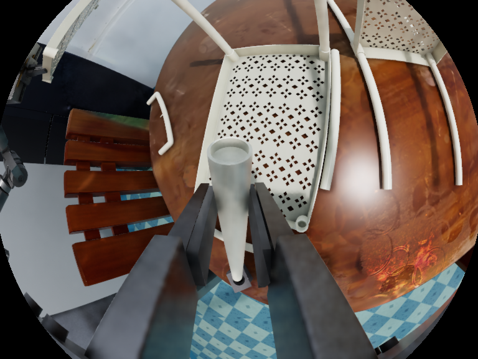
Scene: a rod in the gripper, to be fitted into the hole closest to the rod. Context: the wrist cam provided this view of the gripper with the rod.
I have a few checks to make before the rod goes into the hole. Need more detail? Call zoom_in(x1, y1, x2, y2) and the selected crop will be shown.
zoom_in(200, 220, 300, 320)
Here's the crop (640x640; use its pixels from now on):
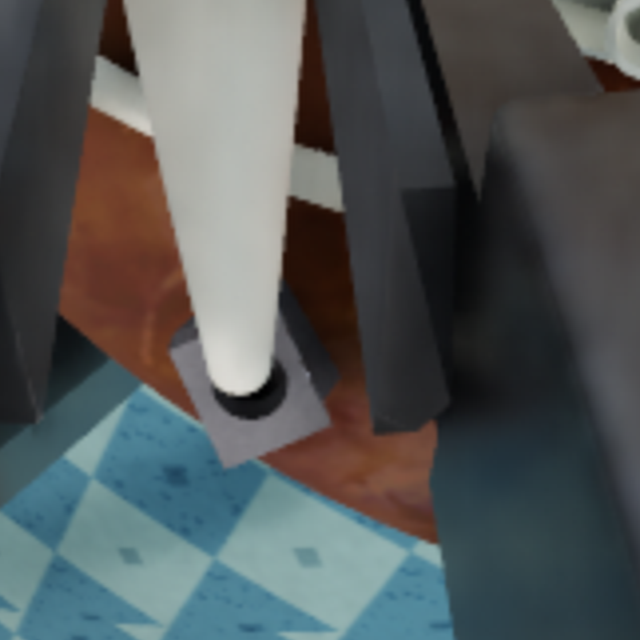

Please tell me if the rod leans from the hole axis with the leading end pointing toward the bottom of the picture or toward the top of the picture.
Down

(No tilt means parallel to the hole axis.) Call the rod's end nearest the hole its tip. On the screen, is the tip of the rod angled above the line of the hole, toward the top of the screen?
No

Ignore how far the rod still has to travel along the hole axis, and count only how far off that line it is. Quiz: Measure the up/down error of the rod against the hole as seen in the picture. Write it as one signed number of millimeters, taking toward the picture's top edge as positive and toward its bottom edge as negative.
+6.4 mm

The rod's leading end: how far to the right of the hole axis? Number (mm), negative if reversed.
-2.7

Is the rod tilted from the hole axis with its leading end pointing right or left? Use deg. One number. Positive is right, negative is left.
0.8
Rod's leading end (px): (239, 364)
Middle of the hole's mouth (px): (250, 384)
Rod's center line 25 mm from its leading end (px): (238, 348)
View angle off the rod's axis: 9.2 degrees

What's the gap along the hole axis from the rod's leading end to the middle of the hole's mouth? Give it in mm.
Can't tell exactly from nearly end-on: about 0 to 30 mm. A look from the side would settle it.
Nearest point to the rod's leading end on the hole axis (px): (250, 388)
